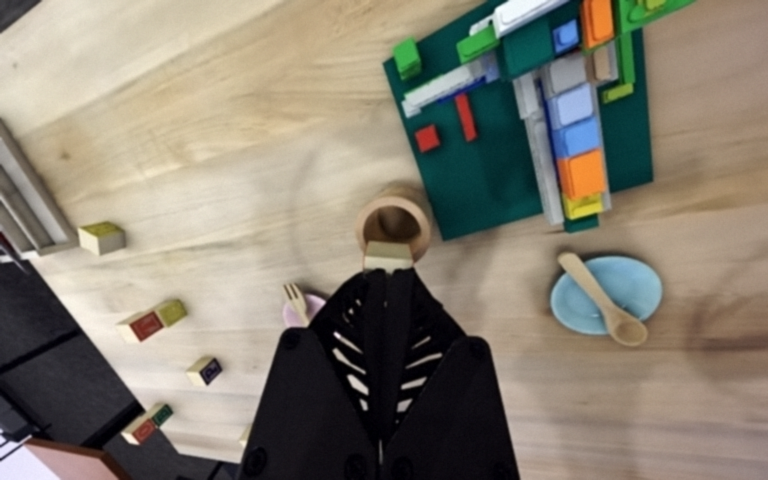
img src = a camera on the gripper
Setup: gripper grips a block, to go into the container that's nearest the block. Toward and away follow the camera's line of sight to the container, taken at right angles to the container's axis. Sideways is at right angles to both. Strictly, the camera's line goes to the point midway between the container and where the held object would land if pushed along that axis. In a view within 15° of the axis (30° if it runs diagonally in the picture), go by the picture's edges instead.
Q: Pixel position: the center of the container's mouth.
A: [391, 234]
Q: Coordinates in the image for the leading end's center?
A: [387, 261]
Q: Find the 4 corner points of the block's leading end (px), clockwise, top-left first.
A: [367, 240], [410, 244], [405, 280], [365, 277]
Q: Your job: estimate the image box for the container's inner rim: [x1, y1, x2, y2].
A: [363, 205, 421, 261]
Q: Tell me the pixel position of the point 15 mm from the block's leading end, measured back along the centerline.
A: [387, 270]
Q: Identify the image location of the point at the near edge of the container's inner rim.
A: [404, 208]
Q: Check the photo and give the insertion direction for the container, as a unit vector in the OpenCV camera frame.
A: [0.21, -0.35, 0.91]
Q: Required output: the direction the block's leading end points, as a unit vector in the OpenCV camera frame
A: [0.02, -0.31, 0.95]
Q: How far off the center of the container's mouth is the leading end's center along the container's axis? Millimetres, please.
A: 12 mm
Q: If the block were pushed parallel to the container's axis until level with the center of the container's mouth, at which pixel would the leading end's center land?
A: [390, 254]
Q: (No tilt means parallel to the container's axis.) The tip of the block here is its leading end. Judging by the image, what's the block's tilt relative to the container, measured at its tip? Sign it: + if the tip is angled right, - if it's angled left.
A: -9°
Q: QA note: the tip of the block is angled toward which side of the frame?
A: Left
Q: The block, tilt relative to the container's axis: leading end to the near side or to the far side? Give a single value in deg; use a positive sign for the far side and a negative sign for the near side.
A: +7
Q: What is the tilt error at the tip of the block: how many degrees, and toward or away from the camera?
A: 7° away from the camera
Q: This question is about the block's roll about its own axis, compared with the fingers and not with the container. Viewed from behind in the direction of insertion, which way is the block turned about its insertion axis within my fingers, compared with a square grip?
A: Clockwise
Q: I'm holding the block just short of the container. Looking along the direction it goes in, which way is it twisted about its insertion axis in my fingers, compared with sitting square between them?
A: Clockwise
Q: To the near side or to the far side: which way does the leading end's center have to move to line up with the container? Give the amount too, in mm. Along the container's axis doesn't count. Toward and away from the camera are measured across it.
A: 15 mm to the near side
